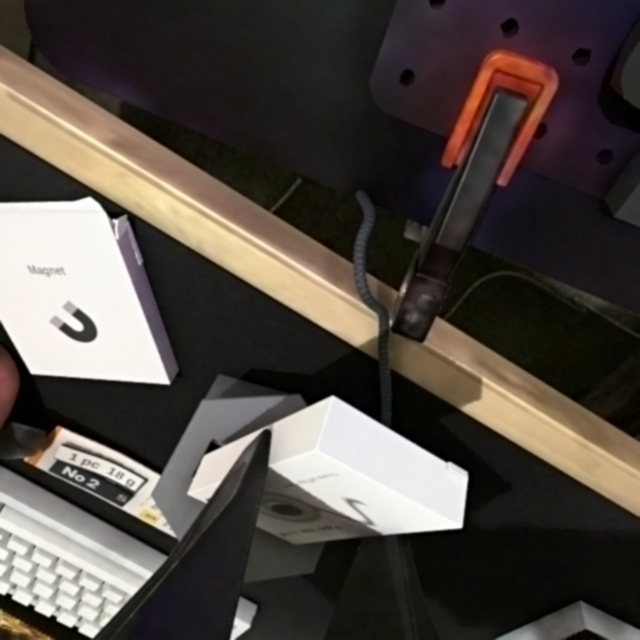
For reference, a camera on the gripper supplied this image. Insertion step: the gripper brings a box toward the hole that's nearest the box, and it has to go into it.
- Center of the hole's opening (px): (257, 484)
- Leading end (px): (250, 501)
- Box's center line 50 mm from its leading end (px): (321, 482)
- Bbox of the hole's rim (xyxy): [191, 438, 319, 530]
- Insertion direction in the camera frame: [-0.25, 0.27, 0.93]
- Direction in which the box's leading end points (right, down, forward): [-0.55, 0.38, 0.75]
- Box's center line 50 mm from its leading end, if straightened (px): (271, 510)
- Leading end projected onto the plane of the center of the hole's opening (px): (247, 500)
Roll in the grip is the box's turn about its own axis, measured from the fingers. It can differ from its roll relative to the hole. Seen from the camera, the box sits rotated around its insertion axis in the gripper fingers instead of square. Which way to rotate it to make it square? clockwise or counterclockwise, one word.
clockwise
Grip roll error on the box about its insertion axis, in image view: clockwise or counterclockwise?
counterclockwise
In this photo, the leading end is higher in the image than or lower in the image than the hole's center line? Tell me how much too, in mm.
Lower, 6 mm
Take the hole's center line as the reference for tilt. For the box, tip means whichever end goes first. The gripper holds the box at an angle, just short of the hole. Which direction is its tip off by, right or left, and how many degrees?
Left, 19 degrees
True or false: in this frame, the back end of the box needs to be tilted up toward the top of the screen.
False
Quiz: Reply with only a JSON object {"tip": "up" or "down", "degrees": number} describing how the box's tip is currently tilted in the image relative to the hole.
{"tip": "down", "degrees": 9}
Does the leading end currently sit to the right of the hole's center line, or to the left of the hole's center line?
Left
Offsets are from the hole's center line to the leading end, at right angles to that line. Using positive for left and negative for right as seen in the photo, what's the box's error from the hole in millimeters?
+4 mm
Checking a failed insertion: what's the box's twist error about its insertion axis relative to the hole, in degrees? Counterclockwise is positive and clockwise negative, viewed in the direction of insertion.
2°
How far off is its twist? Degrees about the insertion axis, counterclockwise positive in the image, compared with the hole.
+2
